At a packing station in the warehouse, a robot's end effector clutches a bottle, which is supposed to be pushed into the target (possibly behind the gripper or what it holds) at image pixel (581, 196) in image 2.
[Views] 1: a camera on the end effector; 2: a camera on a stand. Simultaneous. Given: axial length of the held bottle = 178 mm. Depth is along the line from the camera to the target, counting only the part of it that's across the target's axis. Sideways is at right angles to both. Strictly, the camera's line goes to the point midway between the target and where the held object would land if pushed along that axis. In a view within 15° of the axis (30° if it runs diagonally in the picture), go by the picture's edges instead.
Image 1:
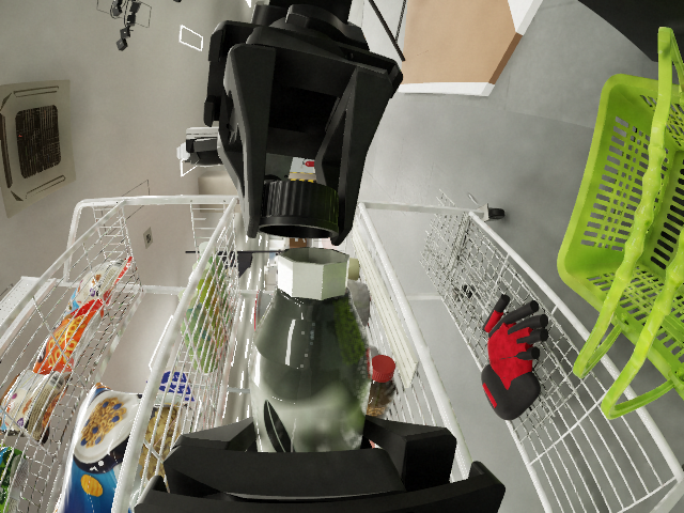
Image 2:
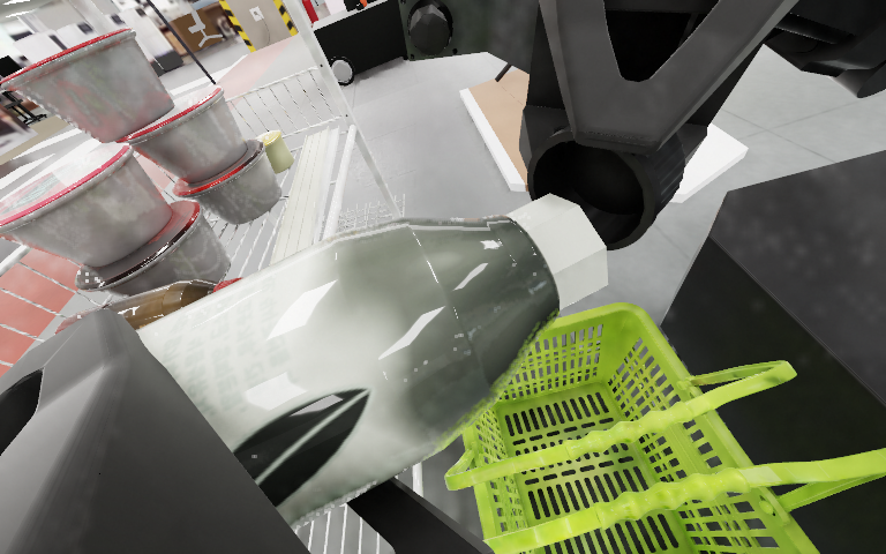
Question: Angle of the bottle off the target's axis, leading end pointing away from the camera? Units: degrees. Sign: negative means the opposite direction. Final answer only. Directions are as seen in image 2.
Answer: -11
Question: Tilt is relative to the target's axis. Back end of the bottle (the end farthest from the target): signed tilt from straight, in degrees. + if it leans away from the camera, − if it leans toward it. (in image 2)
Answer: 11°
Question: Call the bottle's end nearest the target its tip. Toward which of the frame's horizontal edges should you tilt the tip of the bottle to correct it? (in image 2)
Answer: Toward the top edge
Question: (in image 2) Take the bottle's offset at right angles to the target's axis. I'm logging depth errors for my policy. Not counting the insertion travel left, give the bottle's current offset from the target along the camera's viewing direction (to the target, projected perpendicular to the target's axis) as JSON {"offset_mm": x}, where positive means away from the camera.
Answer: {"offset_mm": 5}
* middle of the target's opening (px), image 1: [296, 231]
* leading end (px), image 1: [314, 254]
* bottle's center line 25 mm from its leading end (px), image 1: [312, 316]
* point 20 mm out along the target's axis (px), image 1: [293, 284]
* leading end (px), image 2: [569, 244]
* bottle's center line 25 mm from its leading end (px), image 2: [480, 289]
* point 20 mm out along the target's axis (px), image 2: [529, 246]
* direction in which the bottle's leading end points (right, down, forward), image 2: [0.89, -0.45, 0.06]
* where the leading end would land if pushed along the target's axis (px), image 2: [589, 224]
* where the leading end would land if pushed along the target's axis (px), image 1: [316, 231]
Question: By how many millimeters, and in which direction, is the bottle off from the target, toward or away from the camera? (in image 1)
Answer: 3 mm toward the camera
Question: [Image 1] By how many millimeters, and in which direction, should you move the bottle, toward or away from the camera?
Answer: 3 mm away from the camera
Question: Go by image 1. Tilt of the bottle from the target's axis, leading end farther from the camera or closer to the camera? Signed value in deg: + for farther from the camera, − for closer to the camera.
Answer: -20
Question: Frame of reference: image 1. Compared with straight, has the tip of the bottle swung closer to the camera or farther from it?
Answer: closer
